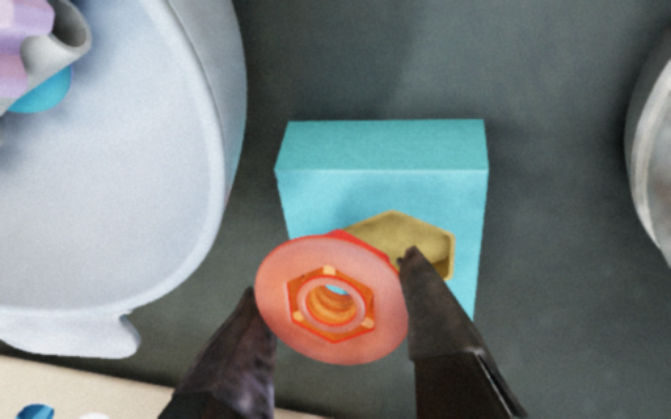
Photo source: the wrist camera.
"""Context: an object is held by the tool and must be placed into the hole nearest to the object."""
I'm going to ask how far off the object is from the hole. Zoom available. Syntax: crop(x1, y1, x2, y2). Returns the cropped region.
crop(150, 0, 530, 380)
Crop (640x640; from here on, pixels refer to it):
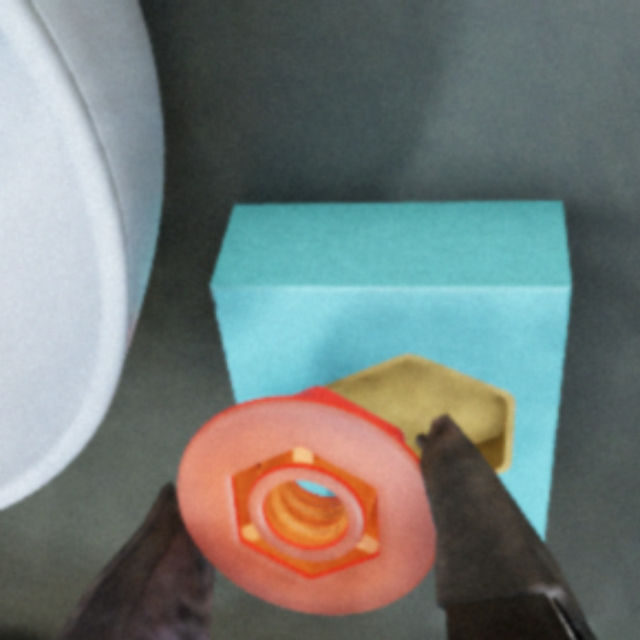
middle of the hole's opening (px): (412, 431)
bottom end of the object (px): (324, 463)
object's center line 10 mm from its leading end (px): (308, 506)
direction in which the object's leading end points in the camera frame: [0.22, -0.50, 0.84]
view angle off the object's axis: 39 degrees
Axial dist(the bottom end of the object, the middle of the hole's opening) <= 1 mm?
no
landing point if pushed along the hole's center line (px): (336, 377)
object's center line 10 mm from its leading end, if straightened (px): (316, 519)
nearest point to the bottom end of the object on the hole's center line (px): (407, 518)
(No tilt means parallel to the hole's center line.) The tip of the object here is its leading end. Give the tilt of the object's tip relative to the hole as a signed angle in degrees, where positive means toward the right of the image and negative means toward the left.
+6°
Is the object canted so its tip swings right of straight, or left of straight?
Right
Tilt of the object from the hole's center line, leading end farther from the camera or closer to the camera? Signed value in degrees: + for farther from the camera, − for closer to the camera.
14
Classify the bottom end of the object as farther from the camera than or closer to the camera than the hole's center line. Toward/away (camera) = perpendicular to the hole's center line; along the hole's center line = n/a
closer
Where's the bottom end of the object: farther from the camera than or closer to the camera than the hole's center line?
closer
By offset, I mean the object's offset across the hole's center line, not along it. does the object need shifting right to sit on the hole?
yes
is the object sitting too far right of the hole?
no
